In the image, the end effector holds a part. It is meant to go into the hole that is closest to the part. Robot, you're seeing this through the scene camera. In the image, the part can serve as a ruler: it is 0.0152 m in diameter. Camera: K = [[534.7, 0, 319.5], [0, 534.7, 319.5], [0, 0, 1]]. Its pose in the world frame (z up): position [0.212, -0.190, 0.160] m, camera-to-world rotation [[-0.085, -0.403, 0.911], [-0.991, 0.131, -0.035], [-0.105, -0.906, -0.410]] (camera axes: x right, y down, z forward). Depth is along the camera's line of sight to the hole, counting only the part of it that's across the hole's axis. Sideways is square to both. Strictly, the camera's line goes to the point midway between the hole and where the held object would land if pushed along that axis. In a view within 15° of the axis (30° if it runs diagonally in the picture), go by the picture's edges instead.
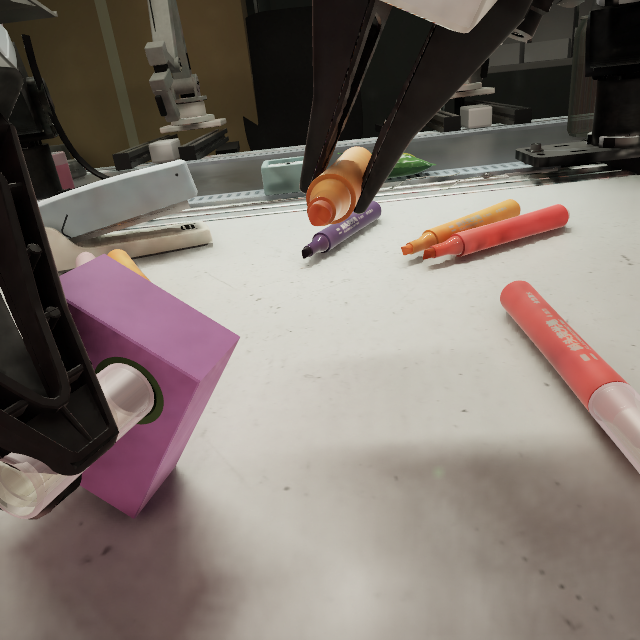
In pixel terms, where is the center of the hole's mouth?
(128, 391)

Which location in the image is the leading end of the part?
(127, 390)

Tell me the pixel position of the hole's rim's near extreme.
(145, 376)

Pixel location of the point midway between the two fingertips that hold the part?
(78, 474)

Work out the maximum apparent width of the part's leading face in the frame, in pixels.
62

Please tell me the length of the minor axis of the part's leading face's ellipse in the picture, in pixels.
44

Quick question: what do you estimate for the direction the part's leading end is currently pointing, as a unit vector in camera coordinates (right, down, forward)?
[0.29, -0.38, 0.87]

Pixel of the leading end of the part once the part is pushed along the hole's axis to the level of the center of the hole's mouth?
(135, 382)

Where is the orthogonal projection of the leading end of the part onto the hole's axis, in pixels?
(119, 399)

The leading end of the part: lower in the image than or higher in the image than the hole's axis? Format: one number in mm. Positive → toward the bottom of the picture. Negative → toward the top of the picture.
-0.4

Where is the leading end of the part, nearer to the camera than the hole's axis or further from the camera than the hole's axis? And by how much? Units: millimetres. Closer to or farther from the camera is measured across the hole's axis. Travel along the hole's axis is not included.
4.2 mm nearer

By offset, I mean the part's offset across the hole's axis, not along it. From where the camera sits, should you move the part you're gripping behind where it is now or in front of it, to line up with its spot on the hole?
Behind

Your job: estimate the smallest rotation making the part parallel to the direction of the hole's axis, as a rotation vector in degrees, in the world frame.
[-1, -2, 1]

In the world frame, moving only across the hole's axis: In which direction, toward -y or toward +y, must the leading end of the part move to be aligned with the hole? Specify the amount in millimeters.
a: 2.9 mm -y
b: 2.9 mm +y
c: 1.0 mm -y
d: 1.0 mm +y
b

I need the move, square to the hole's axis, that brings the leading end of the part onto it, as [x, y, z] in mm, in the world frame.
[1.1, 2.9, -2.8]

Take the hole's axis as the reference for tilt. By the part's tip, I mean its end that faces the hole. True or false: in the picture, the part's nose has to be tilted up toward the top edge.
True
